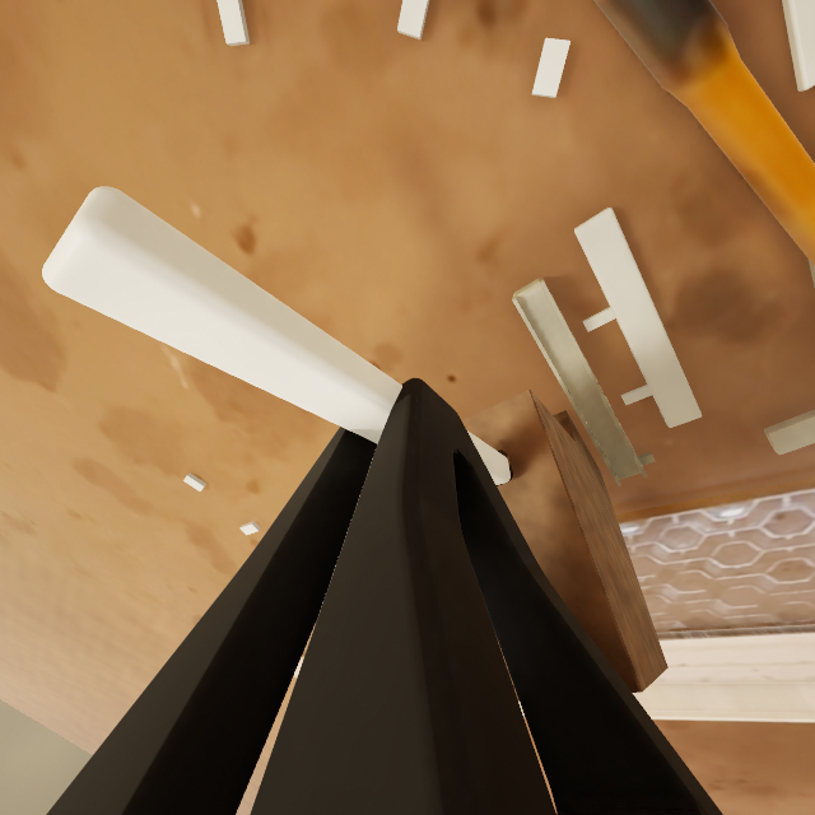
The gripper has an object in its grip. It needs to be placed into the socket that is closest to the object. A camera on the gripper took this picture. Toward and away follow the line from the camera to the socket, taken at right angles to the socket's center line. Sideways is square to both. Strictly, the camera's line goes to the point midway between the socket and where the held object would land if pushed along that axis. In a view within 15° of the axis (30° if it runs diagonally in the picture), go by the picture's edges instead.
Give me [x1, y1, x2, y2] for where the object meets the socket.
[420, 410, 550, 540]
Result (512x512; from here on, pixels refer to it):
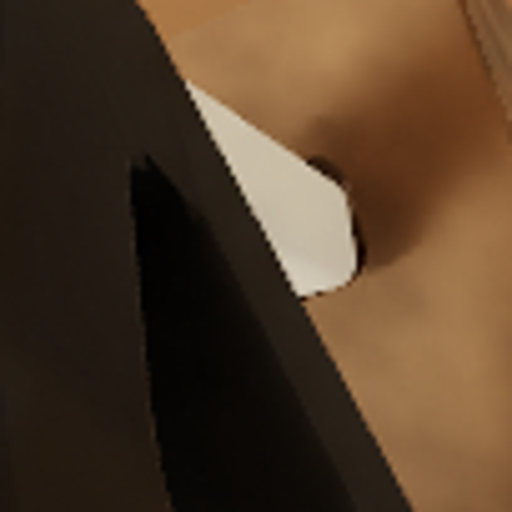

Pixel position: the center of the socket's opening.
[264, 243]

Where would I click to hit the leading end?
[279, 253]

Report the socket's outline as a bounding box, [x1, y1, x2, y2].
[165, 146, 374, 339]

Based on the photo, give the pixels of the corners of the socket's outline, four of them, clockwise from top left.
[165, 214], [336, 146], [374, 275], [192, 339]

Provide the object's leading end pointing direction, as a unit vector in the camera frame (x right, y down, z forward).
[0.59, 0.38, 0.71]

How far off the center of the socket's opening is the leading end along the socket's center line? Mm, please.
1 mm

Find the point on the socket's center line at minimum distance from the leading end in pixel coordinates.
[255, 238]

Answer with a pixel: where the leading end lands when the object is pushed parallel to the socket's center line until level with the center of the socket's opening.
[288, 258]

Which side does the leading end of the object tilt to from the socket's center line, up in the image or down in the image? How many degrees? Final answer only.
up, 1°

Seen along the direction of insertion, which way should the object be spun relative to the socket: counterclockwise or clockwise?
It should be spun counterclockwise.

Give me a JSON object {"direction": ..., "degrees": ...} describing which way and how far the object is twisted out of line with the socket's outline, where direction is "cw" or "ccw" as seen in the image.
{"direction": "cw", "degrees": 6}

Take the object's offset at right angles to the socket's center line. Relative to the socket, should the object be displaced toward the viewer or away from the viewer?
Away from the viewer

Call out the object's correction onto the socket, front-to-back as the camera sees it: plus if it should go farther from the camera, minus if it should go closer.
+2 mm
